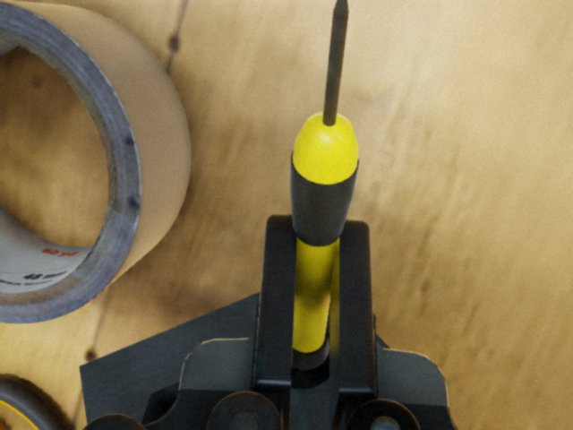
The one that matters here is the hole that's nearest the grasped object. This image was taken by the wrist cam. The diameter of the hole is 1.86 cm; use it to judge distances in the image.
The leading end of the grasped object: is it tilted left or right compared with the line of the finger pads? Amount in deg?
1 deg left
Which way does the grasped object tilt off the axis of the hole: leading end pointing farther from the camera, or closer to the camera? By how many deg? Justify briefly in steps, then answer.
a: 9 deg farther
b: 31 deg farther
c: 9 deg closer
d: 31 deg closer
Leading end at x=304, y=350
50 mm back along its center line: x=316, y=242
If it were straight, that would be at x=260, y=227
The difference has a component of 28.1 px closer to the camera
At about 3.61 px/mm, that's 28.1 / 3.61 = 7.8 mm
Its rear end leans asin(7.8 / 50) = 9° that way, so its leading end points farther from the camera
Answer: a
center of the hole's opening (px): x=304, y=356
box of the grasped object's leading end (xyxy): [281, 329, 327, 372]
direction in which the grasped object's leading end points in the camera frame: [-0.03, 0.60, 0.80]
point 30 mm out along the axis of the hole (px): x=280, y=291
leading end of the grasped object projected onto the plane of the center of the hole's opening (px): x=306, y=356
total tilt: 14 deg
